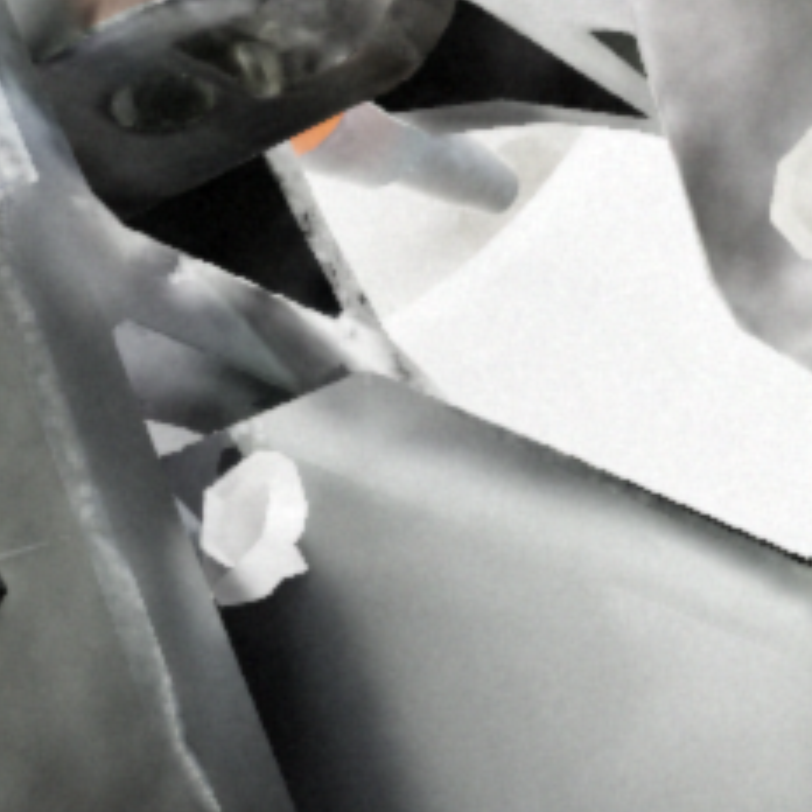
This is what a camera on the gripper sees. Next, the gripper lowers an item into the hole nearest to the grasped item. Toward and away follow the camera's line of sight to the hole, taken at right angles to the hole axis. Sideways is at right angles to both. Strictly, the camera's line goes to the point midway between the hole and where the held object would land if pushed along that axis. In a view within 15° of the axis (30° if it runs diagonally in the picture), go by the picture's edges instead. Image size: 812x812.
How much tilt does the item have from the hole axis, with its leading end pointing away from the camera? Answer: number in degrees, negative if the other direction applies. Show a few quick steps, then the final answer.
Leading end at [510, 195]
20 mm back along its center line: [397, 139]
If it were straight, that would be at [392, 122]
The difference has a component of 12.6 px nearer to the camera
At about 7.73 px/mm, that's 12.6 / 7.73 = 1.6 mm
Its tail end leans asin(1.6 / 20) = 5° that way, so its leading end points further from the camera
Final answer: 5

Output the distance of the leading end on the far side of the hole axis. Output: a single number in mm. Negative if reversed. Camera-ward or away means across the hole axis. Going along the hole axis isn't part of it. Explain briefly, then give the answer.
Leading end at [510, 195], hole at [517, 201]
Gap along the axis ≈ 1.2 mm
Pushed straight in, it lands at [516, 199]
Its miss has a component of 1.9 px further from the camera
Scale that way ≈ 7.53 px/mm
Offset = 1.9 / 7.53 = 0.3 mm
Final answer: 0.3

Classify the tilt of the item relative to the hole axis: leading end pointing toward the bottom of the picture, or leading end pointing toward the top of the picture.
Up

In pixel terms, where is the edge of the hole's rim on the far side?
[472, 173]

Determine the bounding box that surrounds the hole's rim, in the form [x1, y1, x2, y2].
[458, 135, 577, 269]

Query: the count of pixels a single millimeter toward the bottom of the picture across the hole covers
9.9

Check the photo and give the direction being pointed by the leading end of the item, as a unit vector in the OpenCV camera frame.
[0.46, 0.32, 0.83]

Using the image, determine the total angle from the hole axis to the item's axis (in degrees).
6°

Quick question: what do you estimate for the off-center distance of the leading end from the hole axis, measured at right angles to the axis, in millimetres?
0.3 mm
